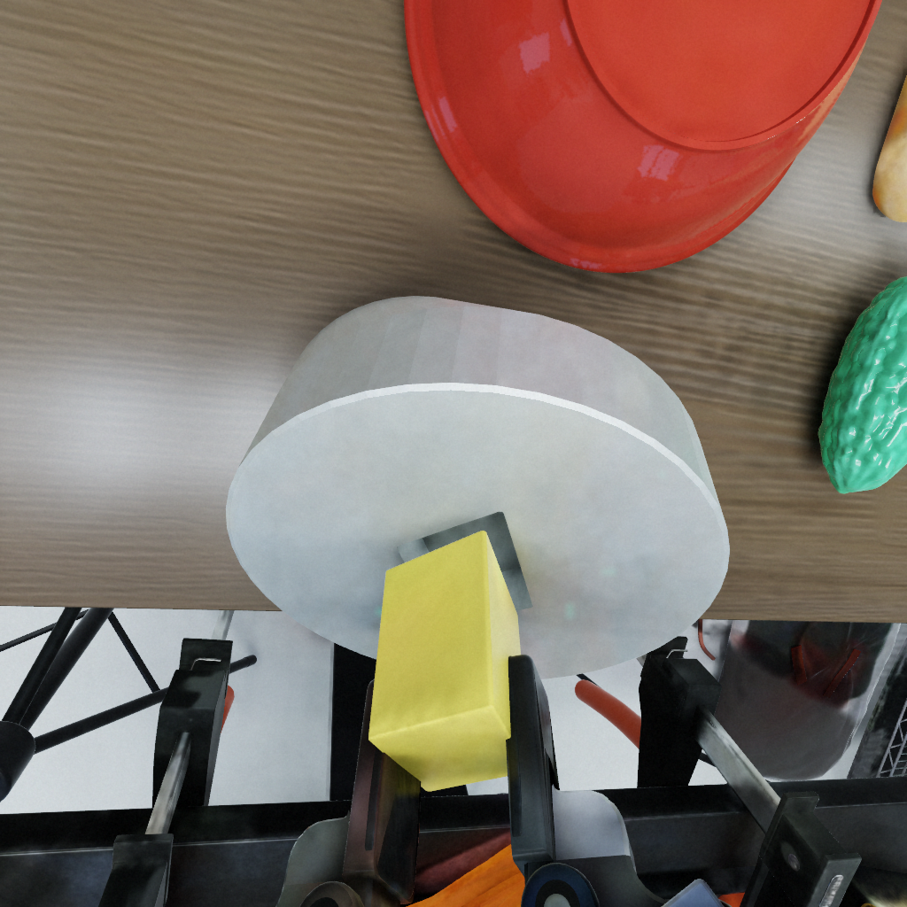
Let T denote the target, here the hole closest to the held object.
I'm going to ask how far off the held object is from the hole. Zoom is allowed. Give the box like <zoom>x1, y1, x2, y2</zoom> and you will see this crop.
<zoom>250, 380, 610, 740</zoom>
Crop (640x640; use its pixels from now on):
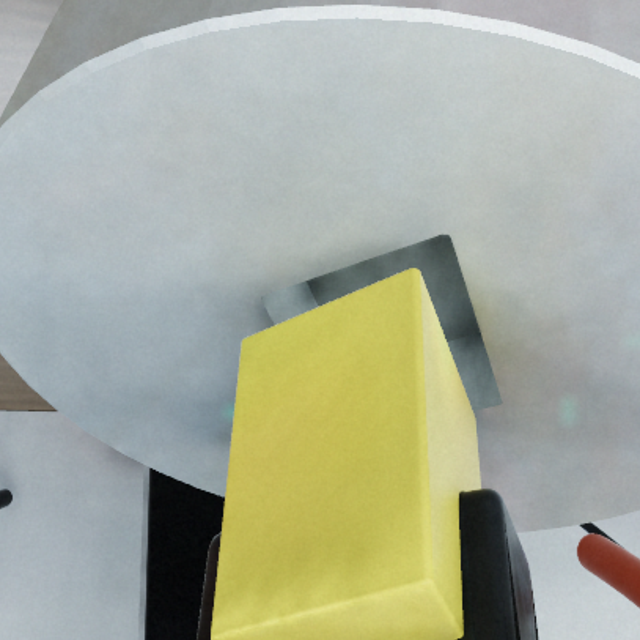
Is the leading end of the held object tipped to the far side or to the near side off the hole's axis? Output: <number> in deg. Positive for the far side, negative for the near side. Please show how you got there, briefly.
If it were straight, the held object would be seen about 59° from end-on
It's seen about 59° from end-on
Its rear end leans 59 - 59 = 0°
=> 0
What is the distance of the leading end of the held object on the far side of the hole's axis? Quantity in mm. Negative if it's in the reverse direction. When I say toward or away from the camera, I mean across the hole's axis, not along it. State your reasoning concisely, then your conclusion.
Leading end at [364, 379], hole at [386, 352]
Gap along the axis ≈ 4.6 mm
Pushed straight in, it lands at [367, 352]
Its miss has a component of 1.5 px to the far side
Scale that way ≈ 3.79 px/mm
Offset = 1.5 / 3.79 = 0.4 mm
=> 0.4
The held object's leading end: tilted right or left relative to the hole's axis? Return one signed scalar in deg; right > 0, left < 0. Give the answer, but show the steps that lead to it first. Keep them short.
Leading end at [364, 379]
30 mm back along its center line: [366, 600]
If it were straight, that would be at [338, 598]
The difference has a component of 27.4 px right
At about 8.28 px/mm, that's 27.4 / 8.28 = 3.3 mm
Its rear end leans asin(3.3 / 30) = 6° that way, so its leading end points left
=> -6
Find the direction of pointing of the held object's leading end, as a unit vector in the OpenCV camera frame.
[-0.01, -0.71, 0.71]
